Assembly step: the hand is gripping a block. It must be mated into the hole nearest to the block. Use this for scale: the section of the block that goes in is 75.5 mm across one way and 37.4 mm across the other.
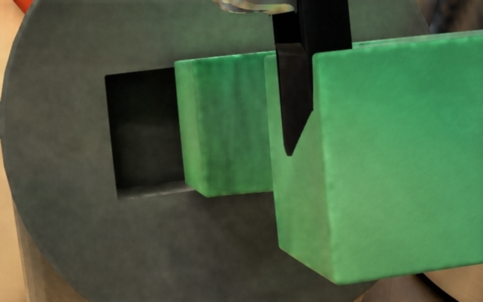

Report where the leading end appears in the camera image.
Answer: [298, 109]

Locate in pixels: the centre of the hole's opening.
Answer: [234, 122]

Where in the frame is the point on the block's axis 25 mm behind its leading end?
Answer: [321, 112]

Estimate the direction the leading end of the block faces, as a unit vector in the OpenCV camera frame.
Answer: [-0.21, -0.08, 0.97]

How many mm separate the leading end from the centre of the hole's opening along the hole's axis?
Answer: Can't tell exactly from nearly end-on: about 0 to 20 mm. A look from the side would settle it.

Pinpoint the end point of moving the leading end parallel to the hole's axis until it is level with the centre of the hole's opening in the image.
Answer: [296, 108]

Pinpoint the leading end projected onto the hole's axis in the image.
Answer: [235, 122]

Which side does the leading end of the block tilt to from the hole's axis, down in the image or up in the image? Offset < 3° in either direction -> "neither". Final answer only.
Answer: neither

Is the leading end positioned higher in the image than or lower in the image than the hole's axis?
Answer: higher

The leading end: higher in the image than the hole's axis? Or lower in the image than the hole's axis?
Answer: higher

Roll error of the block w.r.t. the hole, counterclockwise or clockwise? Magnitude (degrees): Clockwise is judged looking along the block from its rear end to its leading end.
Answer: 0°
